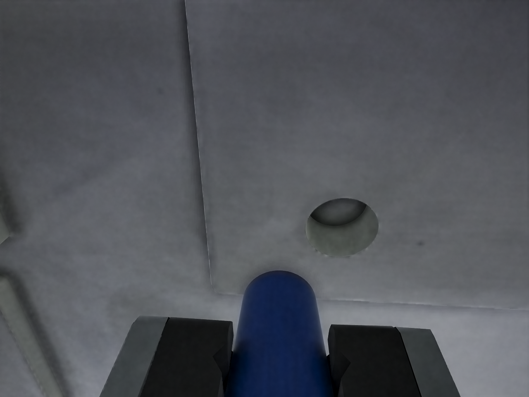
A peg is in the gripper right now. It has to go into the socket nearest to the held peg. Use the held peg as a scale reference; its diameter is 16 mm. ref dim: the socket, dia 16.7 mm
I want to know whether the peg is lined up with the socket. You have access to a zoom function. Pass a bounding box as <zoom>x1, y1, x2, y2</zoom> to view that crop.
<zoom>170, 77, 490, 397</zoom>
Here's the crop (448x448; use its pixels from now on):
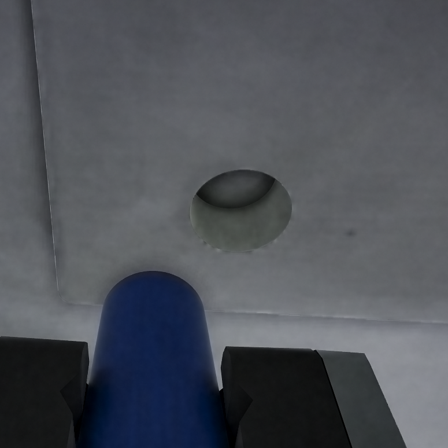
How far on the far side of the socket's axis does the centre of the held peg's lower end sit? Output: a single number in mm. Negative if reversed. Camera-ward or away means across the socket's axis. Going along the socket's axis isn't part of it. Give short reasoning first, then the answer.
Leading end at [153, 316], socket at [240, 213]
Gap along the axis ≈ 14.8 mm
Pushed straight in, it lands at [155, 254]
Its miss has a component of 36.5 px away from the camera
Scale that way ≈ 4.55 px/mm
Offset = 36.5 / 4.55 = 8.0 mm
So: 8.0
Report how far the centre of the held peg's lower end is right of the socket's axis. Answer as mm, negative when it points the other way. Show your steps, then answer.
Leading end at [153, 316], socket at [240, 213]
Gap along the axis ≈ 14.8 mm
Pushed straight in, it lands at [155, 254]
Its miss has a component of 87.5 px left
Scale that way ≈ 5.75 px/mm
Offset = 87.5 / 5.75 = 15.2 mm
So: -15.2
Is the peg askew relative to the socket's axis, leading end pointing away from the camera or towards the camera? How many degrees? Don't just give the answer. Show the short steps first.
Leading end at [153, 316]
20 mm back along its center line: [152, 408]
If it were straight, that would be at [148, 439]
The difference has a component of 26.6 px towards the camera
At about 5.14 px/mm, that's 26.6 / 5.14 = 5.2 mm
Its tail end leans asin(5.2 / 20) = 15° that way, so its leading end points away from the camera
So: away, 15°
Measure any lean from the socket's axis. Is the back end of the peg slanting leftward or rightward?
It slants rightward.
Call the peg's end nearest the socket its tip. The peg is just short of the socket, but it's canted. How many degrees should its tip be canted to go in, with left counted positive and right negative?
-3°
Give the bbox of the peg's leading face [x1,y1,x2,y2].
[101, 269, 204, 360]
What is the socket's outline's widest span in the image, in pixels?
101 px
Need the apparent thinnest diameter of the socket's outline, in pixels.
80 px
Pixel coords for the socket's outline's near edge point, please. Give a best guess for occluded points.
[239, 170]
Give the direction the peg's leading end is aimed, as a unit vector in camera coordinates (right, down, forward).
[0.04, -0.27, 0.96]
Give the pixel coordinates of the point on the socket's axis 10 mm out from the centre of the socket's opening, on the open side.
[248, 251]
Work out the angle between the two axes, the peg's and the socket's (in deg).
15°
